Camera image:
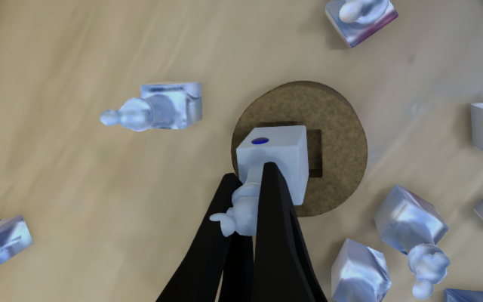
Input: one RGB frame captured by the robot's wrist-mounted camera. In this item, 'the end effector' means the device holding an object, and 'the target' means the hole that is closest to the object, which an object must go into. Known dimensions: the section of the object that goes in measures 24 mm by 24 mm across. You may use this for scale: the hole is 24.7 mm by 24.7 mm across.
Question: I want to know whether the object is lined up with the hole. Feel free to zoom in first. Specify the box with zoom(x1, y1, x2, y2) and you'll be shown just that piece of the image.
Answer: zoom(180, 70, 350, 240)
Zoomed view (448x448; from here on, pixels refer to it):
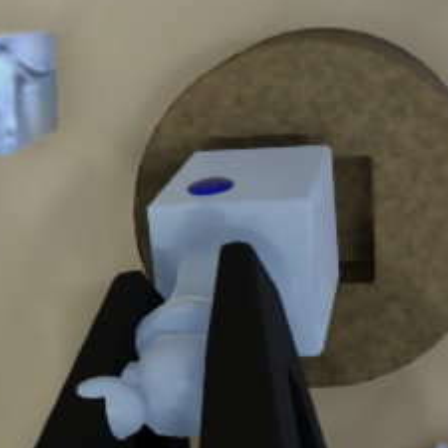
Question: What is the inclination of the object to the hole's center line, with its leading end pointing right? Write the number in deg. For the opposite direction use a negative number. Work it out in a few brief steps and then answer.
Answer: Leading end at [266, 214]
50 mm back along its center line: [211, 327]
If it were straight, that would be at [220, 304]
The difference has a component of 9.1 px left
At about 7.68 px/mm, that's 9.1 / 7.68 = 1.2 mm
Its back end leans asin(1.2 / 50) = 1° that way, so its leading end points right
Final answer: +1
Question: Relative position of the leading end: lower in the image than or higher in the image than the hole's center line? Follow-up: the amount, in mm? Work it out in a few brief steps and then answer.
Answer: Leading end at [266, 214], hole at [307, 221]
Gap along the axis ≈ 15.8 mm
Pushed straight in, it lands at [276, 195]
Its miss has a component of 24.7 px up in the image
Scale that way ≈ 5.14 px/mm
Offset = 24.7 / 5.14 = 4.8 mm
Final answer: higher, 4.8 mm
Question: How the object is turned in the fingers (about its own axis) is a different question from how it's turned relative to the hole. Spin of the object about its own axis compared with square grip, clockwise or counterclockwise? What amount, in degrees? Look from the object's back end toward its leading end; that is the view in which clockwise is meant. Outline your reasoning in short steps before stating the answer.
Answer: Across its leading end, its midline runs from [199, 216] to [335, 211]
Square in the fingers, that would run from [200, 225] to [334, 202]
So it's rolled about 8° clockwise
Final answer: clockwise, 8°
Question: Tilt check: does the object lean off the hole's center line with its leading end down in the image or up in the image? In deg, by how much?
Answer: up, 4°
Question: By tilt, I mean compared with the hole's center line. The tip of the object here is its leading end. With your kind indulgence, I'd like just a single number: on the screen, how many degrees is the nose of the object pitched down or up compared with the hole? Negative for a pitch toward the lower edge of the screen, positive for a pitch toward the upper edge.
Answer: +4°
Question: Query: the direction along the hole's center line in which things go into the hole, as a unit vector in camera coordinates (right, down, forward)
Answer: [0.21, -0.23, 0.95]
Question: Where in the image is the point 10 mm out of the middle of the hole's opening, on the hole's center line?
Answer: [302, 234]
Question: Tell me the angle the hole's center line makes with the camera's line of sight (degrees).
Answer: 14°
